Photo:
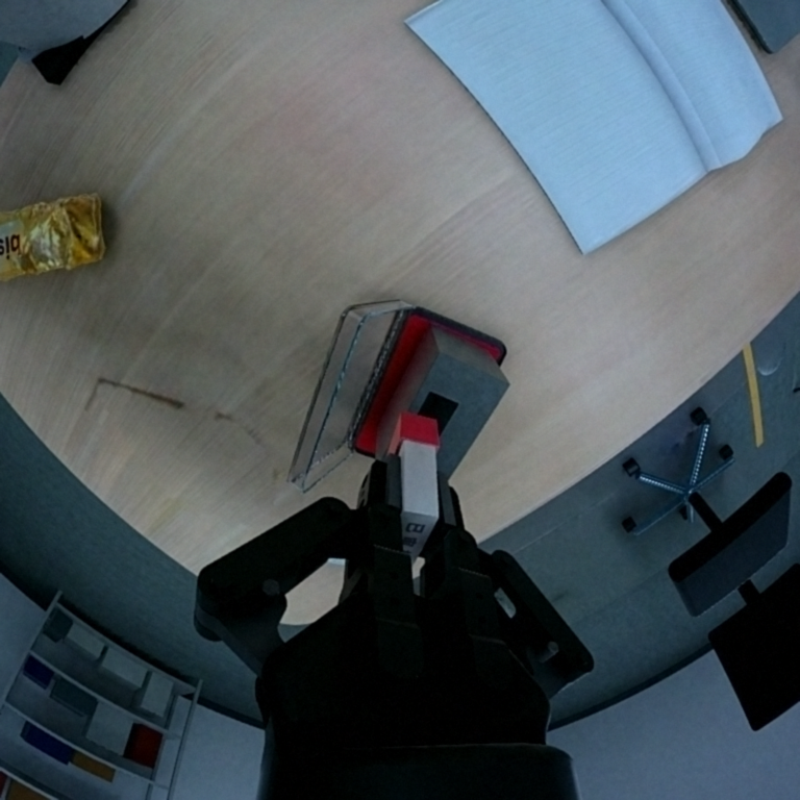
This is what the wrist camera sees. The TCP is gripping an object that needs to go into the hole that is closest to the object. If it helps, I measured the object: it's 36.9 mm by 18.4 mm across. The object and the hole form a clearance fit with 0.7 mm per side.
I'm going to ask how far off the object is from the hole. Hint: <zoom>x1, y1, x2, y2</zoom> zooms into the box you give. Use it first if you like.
<zoom>250, 270, 560, 580</zoom>
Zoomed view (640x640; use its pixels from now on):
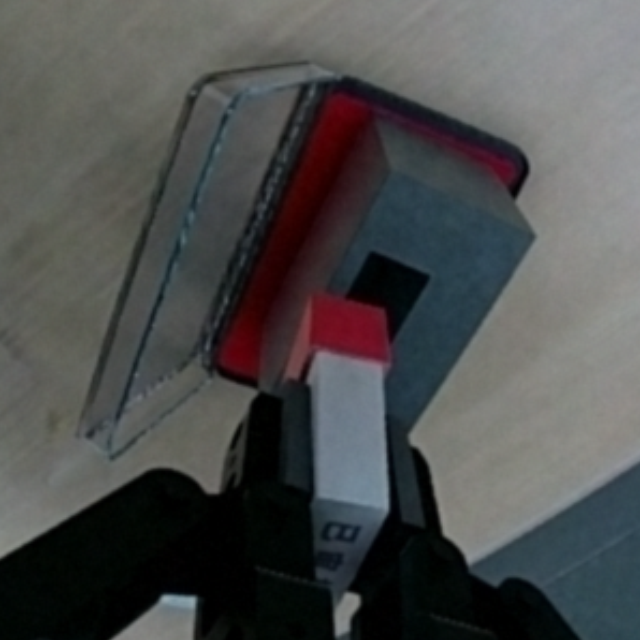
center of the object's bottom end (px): (327,359)
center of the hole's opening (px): (371,316)
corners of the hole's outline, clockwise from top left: (370,250), (431,276), (370,377), (312,354)
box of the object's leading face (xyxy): [273, 290, 385, 420]
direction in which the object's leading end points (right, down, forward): [0.02, -0.50, 0.86]
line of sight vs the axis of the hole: 30.8°
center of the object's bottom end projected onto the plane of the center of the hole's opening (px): (323,294)
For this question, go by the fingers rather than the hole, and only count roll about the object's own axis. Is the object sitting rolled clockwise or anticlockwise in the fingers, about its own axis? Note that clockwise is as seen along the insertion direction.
anticlockwise
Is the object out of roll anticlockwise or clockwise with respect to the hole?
anticlockwise
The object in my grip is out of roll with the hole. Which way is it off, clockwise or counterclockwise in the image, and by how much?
Counterclockwise, by 9.5°.
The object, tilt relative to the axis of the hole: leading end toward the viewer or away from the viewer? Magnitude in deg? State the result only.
3.0° toward
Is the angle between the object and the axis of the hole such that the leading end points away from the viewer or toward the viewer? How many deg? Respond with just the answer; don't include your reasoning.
3.0° toward
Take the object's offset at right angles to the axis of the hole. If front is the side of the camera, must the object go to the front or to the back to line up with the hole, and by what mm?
To the back, 9.2 mm.
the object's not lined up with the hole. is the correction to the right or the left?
to the right
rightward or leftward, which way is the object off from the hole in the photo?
leftward
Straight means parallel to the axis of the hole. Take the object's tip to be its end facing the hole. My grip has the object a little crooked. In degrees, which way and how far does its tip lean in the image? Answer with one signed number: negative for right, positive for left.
-2.5°
